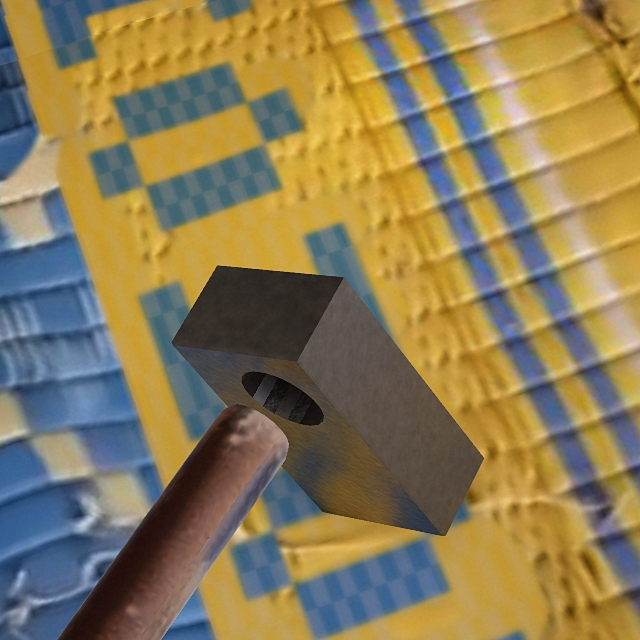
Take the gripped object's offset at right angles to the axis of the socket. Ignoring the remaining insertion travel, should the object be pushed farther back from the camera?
Yes.

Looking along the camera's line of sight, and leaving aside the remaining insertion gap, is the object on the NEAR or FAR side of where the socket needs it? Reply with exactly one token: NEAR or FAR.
NEAR

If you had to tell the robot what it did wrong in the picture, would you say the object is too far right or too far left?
I'd say it's too far left.

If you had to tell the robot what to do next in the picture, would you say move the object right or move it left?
I'd say move it right.

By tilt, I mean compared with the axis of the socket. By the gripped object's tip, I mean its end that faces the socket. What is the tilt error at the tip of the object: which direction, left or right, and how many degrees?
Right, 5.5°

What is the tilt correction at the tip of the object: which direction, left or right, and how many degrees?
Left, 5.5°

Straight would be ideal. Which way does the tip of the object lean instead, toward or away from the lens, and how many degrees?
Away from the lens, 2.4°

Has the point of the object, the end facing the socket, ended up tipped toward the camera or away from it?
Away from it
